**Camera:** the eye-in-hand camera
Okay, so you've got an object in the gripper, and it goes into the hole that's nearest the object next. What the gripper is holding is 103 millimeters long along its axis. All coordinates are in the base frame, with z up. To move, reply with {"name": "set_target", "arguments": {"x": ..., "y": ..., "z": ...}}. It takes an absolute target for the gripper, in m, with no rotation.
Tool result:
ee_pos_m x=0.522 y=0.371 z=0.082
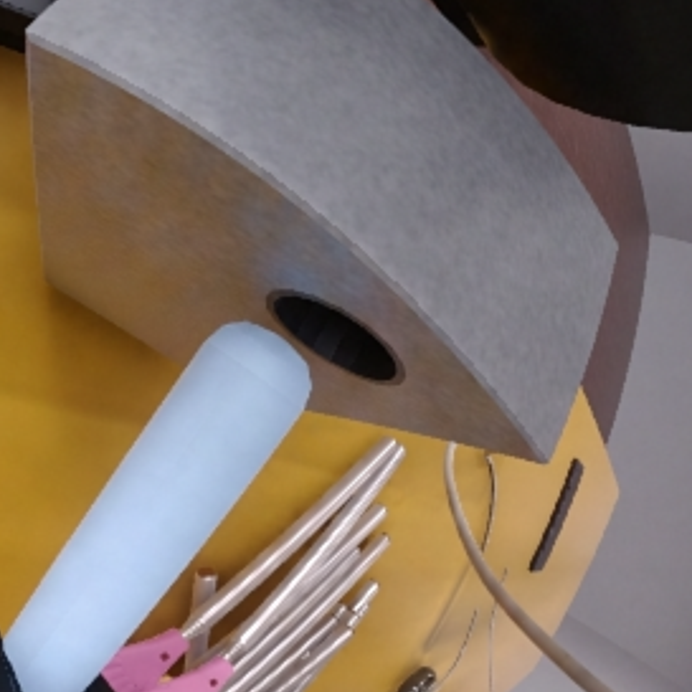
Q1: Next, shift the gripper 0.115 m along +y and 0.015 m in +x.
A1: {"name": "set_target", "arguments": {"x": 0.537, "y": 0.486, "z": 0.082}}
